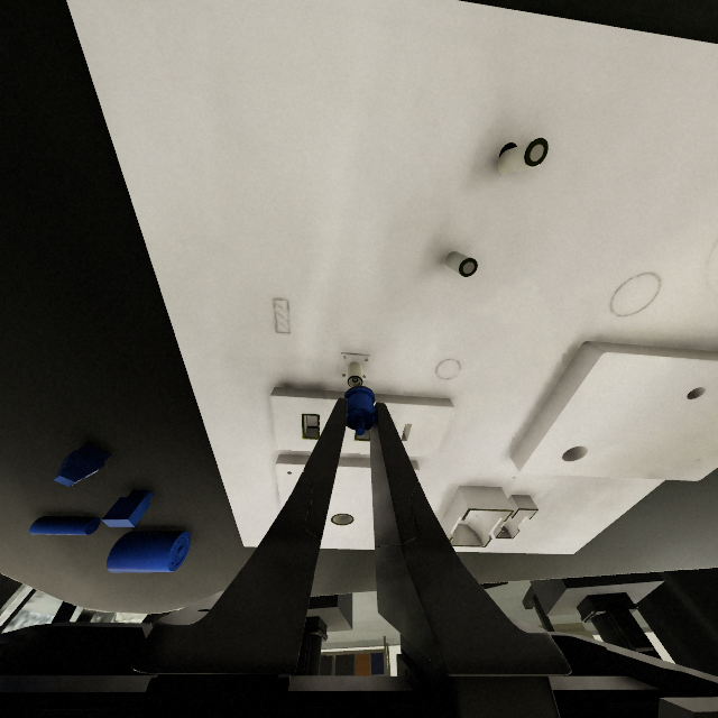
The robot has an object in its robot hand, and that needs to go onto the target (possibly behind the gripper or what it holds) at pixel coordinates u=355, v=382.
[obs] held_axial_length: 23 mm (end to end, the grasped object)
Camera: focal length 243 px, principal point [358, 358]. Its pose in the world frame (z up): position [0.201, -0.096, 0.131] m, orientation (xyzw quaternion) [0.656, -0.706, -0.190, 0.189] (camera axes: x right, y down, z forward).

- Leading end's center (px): [359, 396]
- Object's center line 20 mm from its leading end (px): [360, 428]
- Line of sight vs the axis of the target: 37°
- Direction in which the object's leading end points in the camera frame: [-0.02, -0.51, 0.86]
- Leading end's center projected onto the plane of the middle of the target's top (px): [358, 377]
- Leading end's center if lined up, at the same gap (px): [355, 402]

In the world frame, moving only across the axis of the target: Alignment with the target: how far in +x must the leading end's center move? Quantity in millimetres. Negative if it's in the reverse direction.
-3

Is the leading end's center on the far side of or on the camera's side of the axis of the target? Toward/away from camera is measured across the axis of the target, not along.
Camera's side

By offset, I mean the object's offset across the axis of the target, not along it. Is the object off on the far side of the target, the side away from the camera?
No

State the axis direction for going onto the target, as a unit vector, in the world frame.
[0.00, 0.00, -1.00]

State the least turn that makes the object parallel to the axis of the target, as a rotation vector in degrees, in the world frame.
[0, 0, 0]

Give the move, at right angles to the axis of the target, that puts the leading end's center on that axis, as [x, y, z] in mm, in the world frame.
[-3.1, 2.2, 0.0]
